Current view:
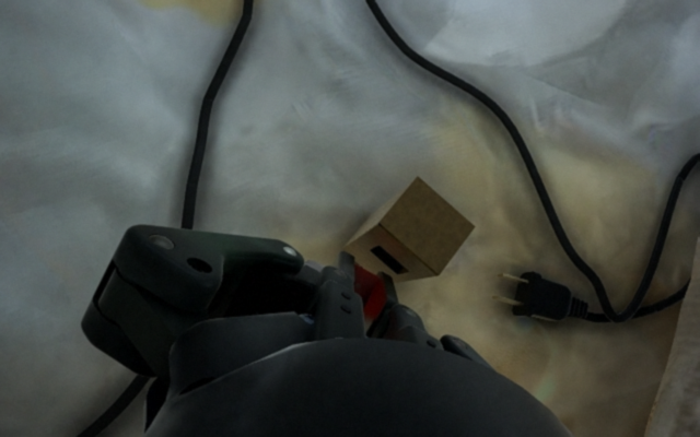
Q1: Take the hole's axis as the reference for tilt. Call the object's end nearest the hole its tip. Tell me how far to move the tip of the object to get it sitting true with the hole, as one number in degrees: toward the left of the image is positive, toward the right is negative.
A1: -12°

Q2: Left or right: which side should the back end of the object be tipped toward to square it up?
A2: Left

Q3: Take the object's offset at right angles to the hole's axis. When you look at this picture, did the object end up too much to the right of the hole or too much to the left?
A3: left

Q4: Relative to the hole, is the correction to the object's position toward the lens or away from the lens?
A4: Toward the lens
